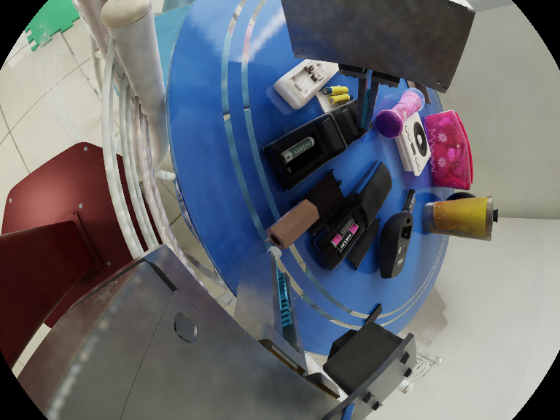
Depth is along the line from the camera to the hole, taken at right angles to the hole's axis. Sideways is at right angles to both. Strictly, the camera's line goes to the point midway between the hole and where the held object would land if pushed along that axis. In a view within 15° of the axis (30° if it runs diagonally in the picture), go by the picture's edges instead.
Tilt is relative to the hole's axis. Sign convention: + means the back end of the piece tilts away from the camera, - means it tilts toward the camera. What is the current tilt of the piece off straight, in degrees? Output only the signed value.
-12.8
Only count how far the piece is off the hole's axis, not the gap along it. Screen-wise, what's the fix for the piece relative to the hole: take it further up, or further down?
Take it further up on the screen.
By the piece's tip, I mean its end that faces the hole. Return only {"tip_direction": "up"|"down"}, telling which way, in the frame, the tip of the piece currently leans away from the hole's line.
{"tip_direction": "up"}
